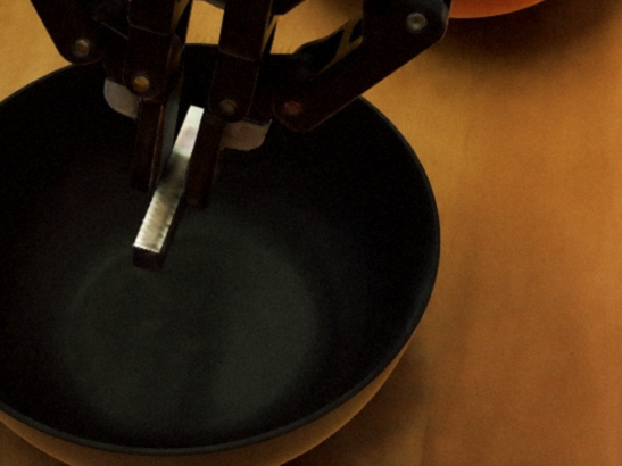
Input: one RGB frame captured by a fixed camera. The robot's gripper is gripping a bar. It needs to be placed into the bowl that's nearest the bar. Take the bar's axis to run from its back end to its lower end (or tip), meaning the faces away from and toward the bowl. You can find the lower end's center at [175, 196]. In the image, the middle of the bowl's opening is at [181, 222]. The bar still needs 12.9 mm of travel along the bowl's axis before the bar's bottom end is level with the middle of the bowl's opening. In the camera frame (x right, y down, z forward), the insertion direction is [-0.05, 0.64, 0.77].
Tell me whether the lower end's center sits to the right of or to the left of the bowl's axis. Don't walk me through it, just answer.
Left

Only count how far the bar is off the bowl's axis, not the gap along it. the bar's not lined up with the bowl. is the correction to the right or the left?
to the right

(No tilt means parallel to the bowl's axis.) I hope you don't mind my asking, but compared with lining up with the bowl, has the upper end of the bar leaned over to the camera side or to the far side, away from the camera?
Camera side

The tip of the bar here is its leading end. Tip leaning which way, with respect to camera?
Away from the camera.

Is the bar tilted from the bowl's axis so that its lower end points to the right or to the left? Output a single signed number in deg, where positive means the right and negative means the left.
-4.8

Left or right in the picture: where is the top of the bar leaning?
Right

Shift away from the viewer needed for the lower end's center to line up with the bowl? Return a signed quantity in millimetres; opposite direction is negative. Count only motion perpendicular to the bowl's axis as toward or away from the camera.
-0.6

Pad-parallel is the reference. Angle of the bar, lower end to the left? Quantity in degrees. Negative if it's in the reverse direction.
-1.0

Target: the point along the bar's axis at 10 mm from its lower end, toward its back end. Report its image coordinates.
[176, 179]

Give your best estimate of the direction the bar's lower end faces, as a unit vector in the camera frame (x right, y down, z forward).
[-0.16, 0.53, 0.84]

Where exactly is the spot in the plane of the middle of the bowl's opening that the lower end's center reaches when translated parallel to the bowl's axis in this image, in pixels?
[177, 221]
